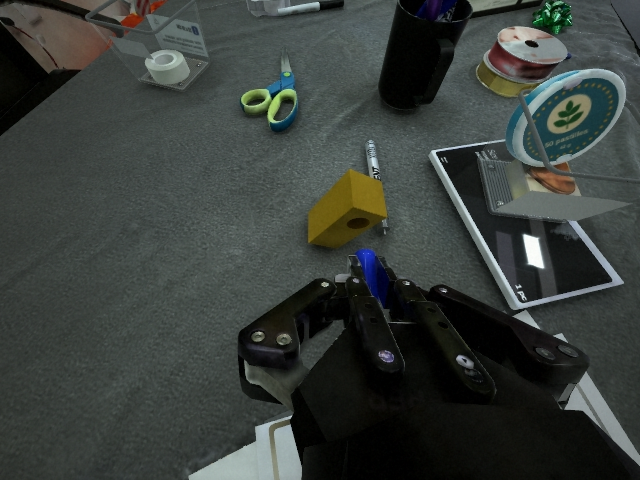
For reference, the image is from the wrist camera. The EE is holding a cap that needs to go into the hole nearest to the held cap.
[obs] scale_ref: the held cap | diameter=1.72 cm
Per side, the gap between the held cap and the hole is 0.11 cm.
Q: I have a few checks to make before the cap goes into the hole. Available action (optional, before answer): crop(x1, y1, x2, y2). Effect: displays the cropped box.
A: crop(320, 190, 420, 290)
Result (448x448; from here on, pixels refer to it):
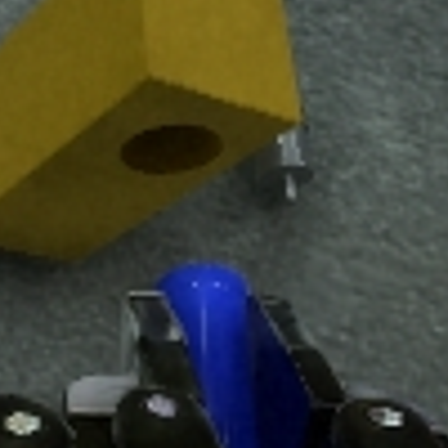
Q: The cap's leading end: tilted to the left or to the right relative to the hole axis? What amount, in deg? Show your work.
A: Leading end at [200, 286]
20 mm back along its center line: [207, 387]
If it were straight, that would be at [211, 393]
The difference has a component of 4.1 px to the left
At about 5.88 px/mm, that's 4.1 / 5.88 = 0.7 mm
Its tail end leans asin(0.7 / 20) = 2° that way, so its leading end points to the right
Answer: 2 degrees right
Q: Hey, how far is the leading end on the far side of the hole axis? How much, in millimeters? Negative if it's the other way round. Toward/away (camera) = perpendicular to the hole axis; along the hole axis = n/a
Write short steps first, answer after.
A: Leading end at [200, 286], hole at [170, 150]
Gap along the axis ≈ 24.7 mm
Pushed straight in, it lands at [187, 166]
Its miss has a component of 17.6 px further from the camera
Scale that way ≈ 2.42 px/mm
Offset = 17.6 / 2.42 = 7.3 mm
Answer: 7.3
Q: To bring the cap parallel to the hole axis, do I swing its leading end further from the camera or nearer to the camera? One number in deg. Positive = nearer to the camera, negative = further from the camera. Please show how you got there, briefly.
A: If it were straight, the cap would be seen about 70° from end-on
It's seen about 60° from end-on
Its tail end leans 70 - 60 = 10° nearer to the camera, so its leading end points further from the camera
Answer: 10
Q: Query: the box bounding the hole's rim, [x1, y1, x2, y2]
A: [118, 124, 223, 174]
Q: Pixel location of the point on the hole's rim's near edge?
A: [167, 125]
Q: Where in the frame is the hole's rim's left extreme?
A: [119, 156]
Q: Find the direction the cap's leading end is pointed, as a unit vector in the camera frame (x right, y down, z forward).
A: [0.05, -0.83, 0.55]
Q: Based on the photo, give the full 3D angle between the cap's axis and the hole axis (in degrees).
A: 10
